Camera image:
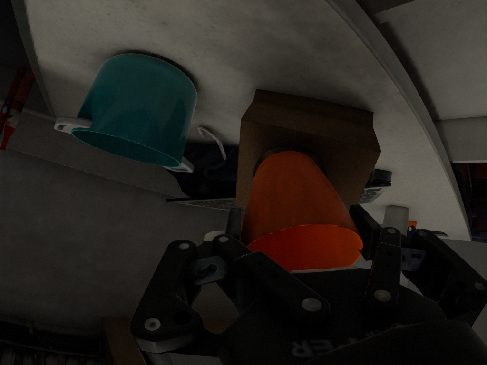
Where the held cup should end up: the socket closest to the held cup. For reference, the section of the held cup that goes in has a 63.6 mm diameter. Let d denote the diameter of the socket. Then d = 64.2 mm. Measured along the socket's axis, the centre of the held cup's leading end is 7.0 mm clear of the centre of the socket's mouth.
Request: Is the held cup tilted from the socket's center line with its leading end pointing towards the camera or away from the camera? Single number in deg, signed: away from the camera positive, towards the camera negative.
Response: -1.7

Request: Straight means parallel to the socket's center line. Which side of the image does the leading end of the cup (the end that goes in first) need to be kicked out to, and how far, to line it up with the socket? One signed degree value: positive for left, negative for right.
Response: -15.5°

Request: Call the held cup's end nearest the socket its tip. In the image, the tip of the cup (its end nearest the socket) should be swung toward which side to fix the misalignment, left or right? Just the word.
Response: right

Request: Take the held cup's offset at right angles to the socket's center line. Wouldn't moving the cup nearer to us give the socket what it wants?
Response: No

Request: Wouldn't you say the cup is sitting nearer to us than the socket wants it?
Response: Yes

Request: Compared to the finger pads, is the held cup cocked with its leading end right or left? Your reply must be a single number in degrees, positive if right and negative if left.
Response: 0.0
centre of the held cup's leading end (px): (286, 175)
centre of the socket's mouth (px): (289, 179)
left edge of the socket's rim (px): (253, 171)
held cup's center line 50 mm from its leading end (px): (295, 224)
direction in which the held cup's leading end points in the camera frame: [0.00, -0.68, 0.73]
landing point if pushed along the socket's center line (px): (287, 170)
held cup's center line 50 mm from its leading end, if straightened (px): (275, 221)
